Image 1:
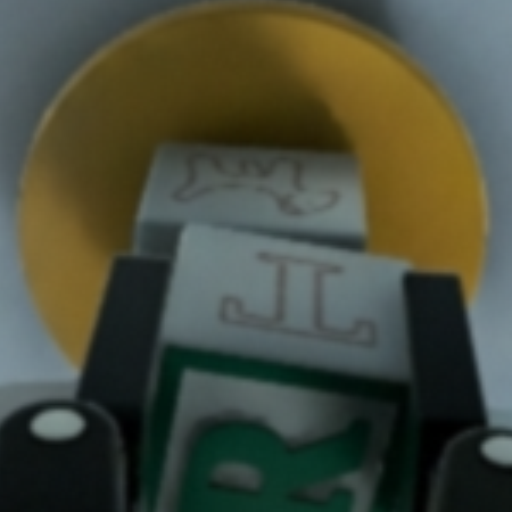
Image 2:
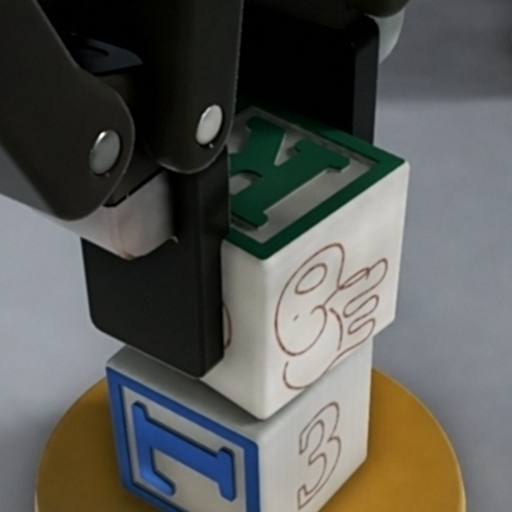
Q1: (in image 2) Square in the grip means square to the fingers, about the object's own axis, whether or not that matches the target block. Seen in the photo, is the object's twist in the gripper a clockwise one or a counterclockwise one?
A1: It's a clockwise twist.

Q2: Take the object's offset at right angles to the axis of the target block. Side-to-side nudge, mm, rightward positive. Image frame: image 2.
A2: -3 mm

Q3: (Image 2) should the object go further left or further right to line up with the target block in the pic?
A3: further left

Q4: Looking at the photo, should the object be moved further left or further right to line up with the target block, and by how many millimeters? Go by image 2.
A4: Further left, 3 mm

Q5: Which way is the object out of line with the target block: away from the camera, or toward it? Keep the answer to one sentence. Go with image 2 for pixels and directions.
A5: It is out of line away from the camera.

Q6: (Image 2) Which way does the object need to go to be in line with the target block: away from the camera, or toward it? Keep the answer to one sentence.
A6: It needs to go toward the camera.

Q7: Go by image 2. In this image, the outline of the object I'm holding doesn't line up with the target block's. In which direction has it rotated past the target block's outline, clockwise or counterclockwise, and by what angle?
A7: Clockwise, 7°.

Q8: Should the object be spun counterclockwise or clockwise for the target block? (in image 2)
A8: Counterclockwise

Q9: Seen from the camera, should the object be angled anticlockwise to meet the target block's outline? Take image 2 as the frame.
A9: Yes
